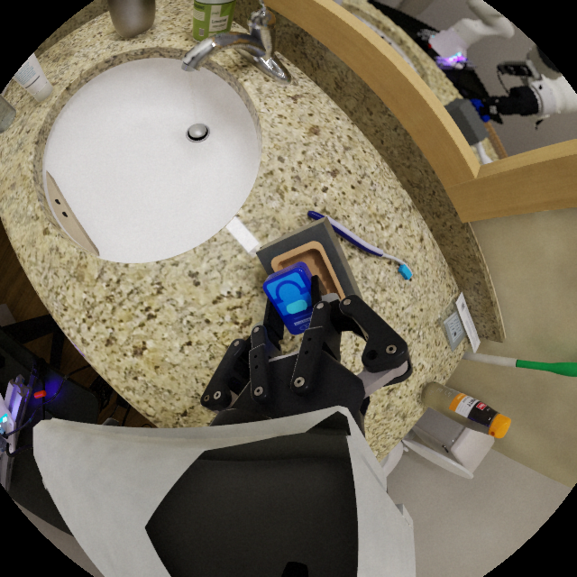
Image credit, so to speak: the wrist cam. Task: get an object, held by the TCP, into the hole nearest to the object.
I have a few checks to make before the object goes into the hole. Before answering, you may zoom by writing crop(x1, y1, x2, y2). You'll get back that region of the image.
crop(220, 210, 360, 350)
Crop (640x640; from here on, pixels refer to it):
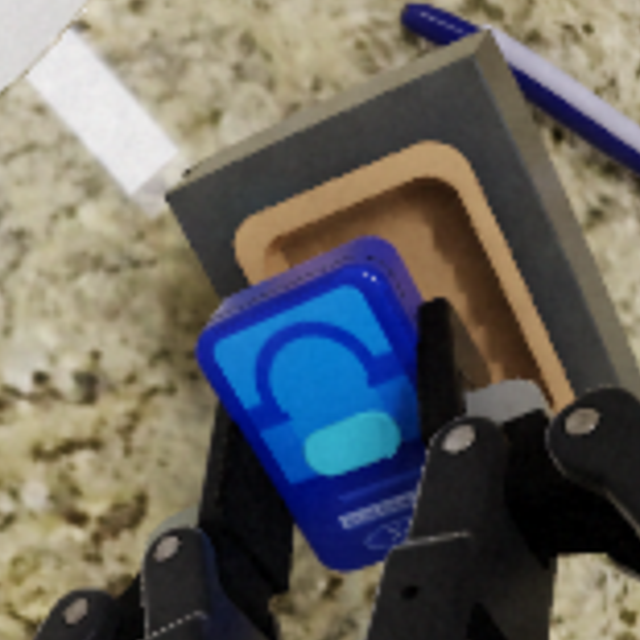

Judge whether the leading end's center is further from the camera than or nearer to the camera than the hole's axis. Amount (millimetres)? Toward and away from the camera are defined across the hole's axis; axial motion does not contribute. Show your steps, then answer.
Leading end at [363, 388], hole at [412, 339]
Gap along the axis ≈ 16.6 mm
Pushed straight in, it lands at [380, 351]
Its miss has a component of 22.8 px further from the camera
Scale that way ≈ 4.36 px/mm
Offset = 22.8 / 4.36 = 5.2 mm
Answer: further, 5.2 mm

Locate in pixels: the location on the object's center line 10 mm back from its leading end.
[355, 412]

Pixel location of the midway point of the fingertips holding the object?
[352, 376]

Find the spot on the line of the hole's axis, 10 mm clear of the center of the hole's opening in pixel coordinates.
[403, 361]

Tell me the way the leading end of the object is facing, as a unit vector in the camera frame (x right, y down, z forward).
[0.19, -0.43, 0.88]

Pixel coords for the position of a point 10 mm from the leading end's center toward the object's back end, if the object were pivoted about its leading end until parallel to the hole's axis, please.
[352, 413]

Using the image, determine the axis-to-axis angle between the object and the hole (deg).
3 degrees
